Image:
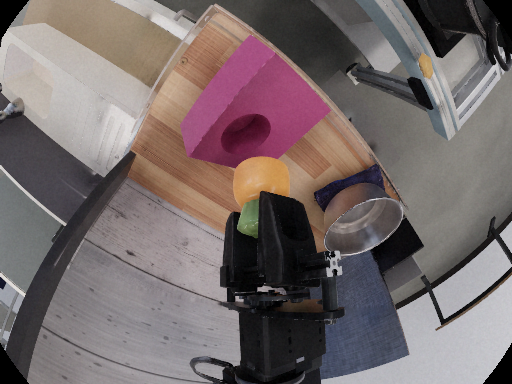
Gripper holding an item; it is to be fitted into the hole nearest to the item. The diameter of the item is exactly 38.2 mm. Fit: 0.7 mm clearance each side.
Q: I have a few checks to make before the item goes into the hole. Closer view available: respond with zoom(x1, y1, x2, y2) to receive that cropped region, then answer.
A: zoom(200, 70, 330, 200)
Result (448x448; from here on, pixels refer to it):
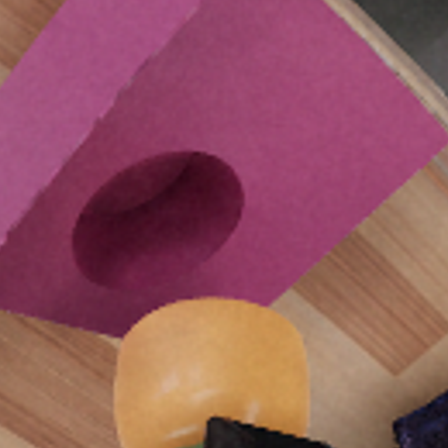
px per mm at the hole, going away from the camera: 3.1

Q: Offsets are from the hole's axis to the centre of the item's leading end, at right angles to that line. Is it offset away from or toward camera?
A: Away

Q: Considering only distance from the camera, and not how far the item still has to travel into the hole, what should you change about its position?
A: Move it closer to the camera
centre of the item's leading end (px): (211, 351)
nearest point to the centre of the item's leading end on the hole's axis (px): (212, 324)
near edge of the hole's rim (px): (128, 165)
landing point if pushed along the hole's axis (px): (160, 254)
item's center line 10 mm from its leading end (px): (212, 395)

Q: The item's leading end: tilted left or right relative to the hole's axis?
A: right

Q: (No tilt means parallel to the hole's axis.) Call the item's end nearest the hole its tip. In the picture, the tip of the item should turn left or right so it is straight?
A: left
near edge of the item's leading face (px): (185, 297)
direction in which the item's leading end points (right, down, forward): [-0.01, -0.89, 0.46]
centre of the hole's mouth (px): (159, 225)
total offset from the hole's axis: 9 mm
